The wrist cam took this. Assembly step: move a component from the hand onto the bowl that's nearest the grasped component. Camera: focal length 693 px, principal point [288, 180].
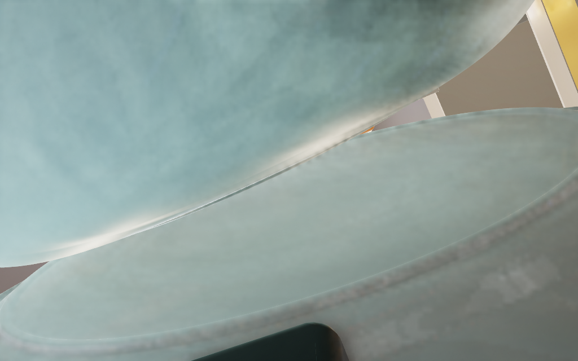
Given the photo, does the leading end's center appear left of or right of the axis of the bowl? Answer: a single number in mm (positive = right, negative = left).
+2.2
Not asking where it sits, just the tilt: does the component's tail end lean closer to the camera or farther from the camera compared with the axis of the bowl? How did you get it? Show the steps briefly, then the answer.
Leading end at [294, 197]
10 mm back along its center line: [307, 239]
If it were straight, that would be at [313, 238]
The difference has a component of 0.5 px farther from the camera
At about 1.0 px/mm, that's 0.5 / 1.0 = 0.5 mm
Its tail end leans asin(0.5 / 10) = 3° that way, so its leading end points closer to the camera
=> farther
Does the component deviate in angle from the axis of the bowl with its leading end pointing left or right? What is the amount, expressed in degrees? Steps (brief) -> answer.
Leading end at [294, 197]
10 mm back along its center line: [307, 239]
If it were straight, that would be at [313, 238]
The difference has a component of 5.6 px left
At about 4.55 px/mm, that's 5.6 / 4.55 = 1.2 mm
Its tail end leans asin(1.2 / 10) = 7° that way, so its leading end points right
=> 7° right
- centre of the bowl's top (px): [265, 159]
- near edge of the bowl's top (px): [272, 180]
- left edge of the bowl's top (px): [101, 236]
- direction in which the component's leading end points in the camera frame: [-0.30, -0.94, -0.18]
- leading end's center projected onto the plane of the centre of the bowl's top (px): [273, 154]
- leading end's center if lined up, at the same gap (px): [285, 204]
